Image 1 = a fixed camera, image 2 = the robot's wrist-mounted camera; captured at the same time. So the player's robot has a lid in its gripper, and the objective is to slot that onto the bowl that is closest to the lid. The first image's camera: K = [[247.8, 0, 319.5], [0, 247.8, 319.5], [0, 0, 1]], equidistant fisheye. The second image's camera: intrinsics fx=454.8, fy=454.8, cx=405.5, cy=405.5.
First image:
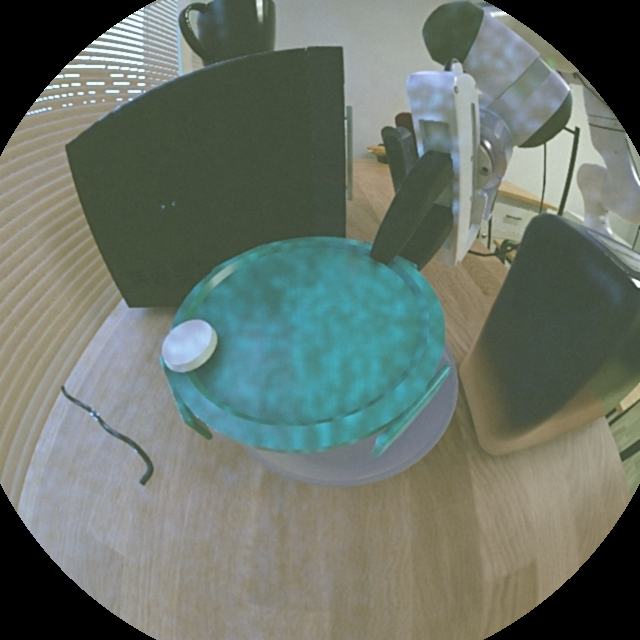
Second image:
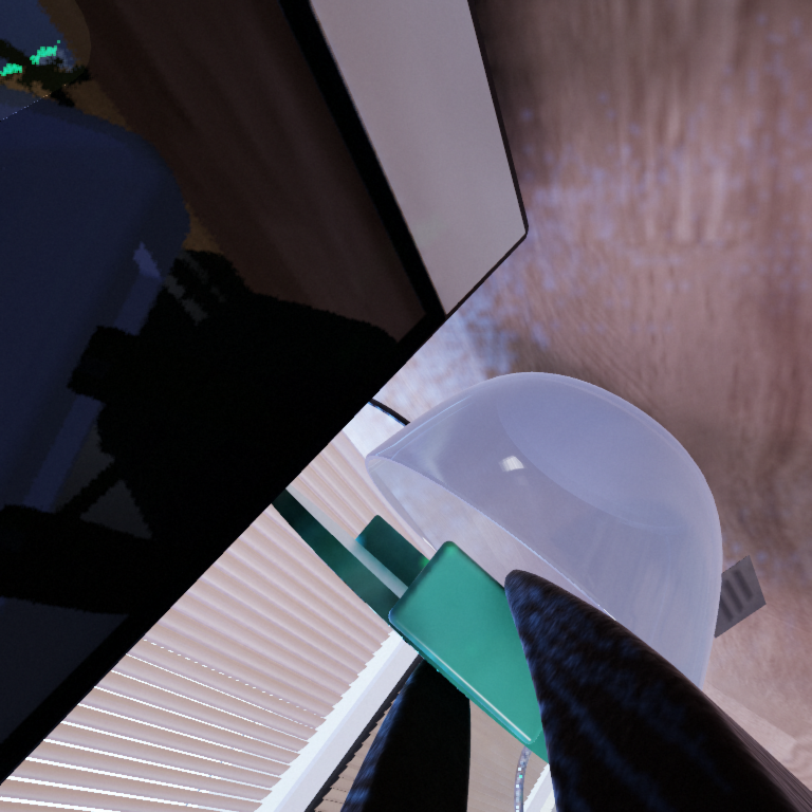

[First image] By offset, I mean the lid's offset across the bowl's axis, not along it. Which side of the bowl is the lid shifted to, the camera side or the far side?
The far side, 12.1 mm.
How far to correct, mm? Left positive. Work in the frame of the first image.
-17.8 mm
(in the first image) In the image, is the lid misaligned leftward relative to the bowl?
Yes
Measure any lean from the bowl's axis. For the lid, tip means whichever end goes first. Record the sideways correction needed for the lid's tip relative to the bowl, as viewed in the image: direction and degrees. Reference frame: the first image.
Left, 2°
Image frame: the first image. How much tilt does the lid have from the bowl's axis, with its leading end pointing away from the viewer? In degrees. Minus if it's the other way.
3
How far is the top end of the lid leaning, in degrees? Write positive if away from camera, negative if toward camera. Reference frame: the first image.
-3°
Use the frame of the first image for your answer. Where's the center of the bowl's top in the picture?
(338, 357)
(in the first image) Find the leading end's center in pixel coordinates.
(304, 333)
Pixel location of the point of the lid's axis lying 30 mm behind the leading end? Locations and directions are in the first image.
(297, 292)
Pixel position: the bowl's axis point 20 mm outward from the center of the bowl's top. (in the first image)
(338, 332)
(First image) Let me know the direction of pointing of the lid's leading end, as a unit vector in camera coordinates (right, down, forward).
[0.07, 0.70, 0.71]
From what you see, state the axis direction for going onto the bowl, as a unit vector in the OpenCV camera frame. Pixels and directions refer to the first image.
[0.04, 0.73, 0.68]
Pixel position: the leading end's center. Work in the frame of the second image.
(440, 557)
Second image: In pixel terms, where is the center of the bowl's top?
(497, 578)
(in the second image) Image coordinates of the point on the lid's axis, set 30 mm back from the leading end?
(390, 622)
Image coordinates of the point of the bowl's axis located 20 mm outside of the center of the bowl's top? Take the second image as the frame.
(466, 622)
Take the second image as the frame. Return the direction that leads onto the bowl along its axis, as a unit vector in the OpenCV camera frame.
[0.65, -0.70, 0.31]
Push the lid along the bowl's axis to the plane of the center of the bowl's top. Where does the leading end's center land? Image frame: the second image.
(453, 541)
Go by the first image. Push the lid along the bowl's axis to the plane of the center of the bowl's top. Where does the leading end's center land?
(305, 343)
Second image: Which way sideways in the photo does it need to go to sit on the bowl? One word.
right
